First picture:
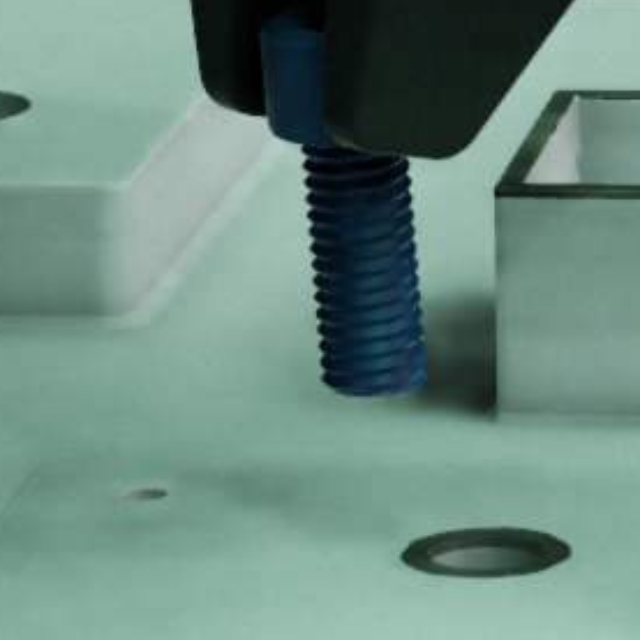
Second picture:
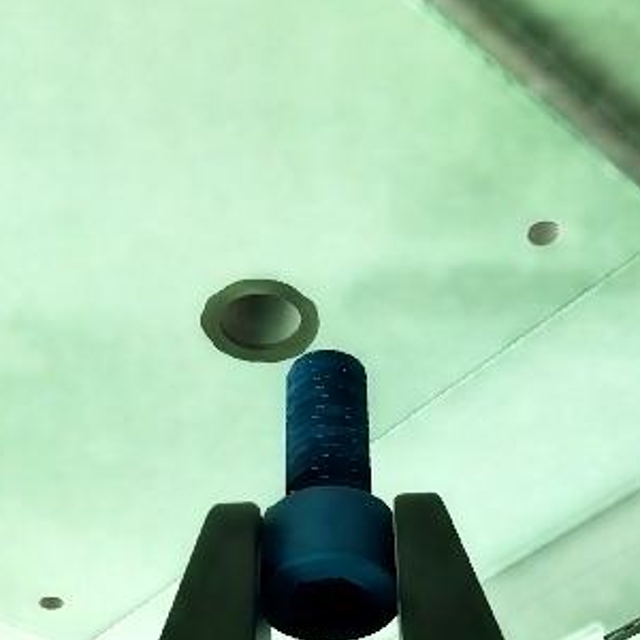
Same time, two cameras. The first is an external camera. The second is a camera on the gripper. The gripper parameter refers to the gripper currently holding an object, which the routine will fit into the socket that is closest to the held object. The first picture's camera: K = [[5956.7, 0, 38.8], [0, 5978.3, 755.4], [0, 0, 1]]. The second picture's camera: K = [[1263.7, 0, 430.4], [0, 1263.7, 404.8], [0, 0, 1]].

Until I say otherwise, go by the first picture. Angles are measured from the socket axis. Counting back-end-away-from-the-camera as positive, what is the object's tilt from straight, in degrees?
-4 degrees
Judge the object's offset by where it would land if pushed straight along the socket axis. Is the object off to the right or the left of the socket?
It's off to the left.
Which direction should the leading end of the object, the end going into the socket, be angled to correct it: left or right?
left
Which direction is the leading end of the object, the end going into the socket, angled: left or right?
right
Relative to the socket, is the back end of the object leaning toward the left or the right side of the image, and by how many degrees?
Toward the left side, 3 degrees
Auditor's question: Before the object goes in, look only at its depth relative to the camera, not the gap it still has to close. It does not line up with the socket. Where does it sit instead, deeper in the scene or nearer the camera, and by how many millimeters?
Deeper in the scene, 3 mm
